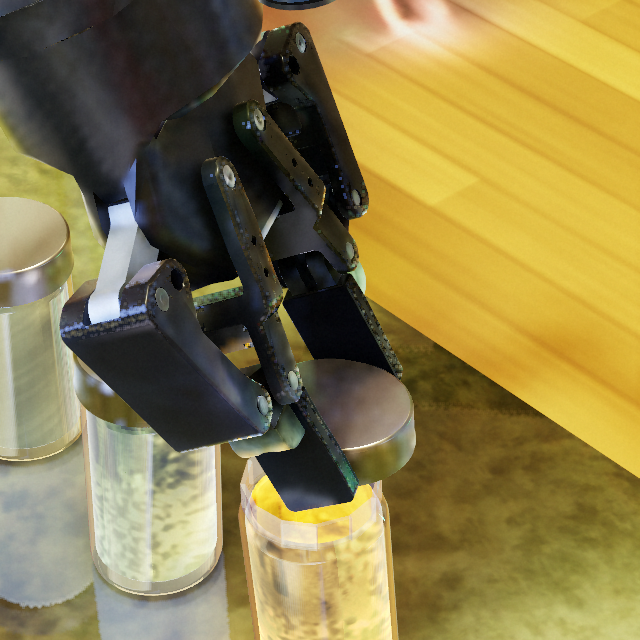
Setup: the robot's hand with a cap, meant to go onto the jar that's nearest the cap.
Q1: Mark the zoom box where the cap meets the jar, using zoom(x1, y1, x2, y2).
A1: zoom(160, 270, 510, 620)
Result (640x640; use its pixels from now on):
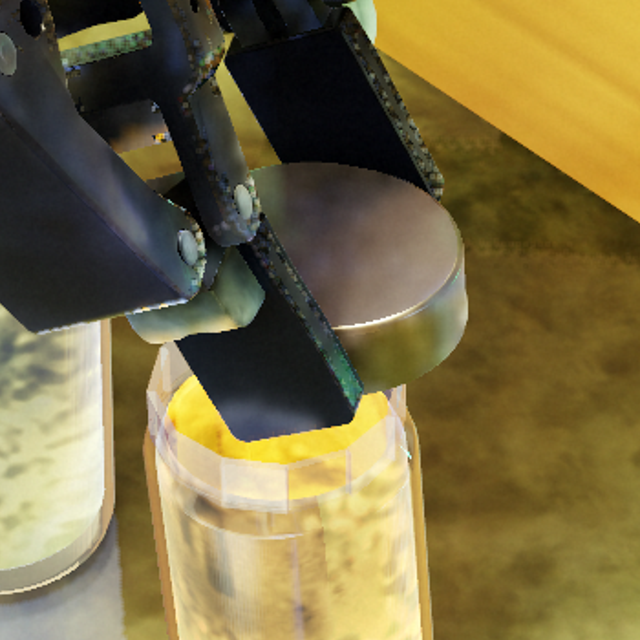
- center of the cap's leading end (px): (320, 307)
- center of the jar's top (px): (276, 380)
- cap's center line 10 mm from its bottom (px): (321, 257)
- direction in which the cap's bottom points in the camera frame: [-0.01, 0.82, 0.57]
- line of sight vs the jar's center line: 48 deg
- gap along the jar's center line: 3.2 mm
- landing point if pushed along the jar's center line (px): (321, 323)
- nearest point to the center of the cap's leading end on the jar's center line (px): (275, 365)
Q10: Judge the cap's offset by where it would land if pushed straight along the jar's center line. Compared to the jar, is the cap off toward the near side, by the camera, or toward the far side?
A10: Toward the far side, 13.3 mm.
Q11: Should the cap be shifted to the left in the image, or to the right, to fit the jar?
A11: It should be shifted to the left.
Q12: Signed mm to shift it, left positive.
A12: 7.1 mm
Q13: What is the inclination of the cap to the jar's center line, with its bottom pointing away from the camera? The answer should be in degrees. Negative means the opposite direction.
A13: -3
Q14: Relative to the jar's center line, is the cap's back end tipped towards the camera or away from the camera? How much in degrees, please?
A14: 3 deg away
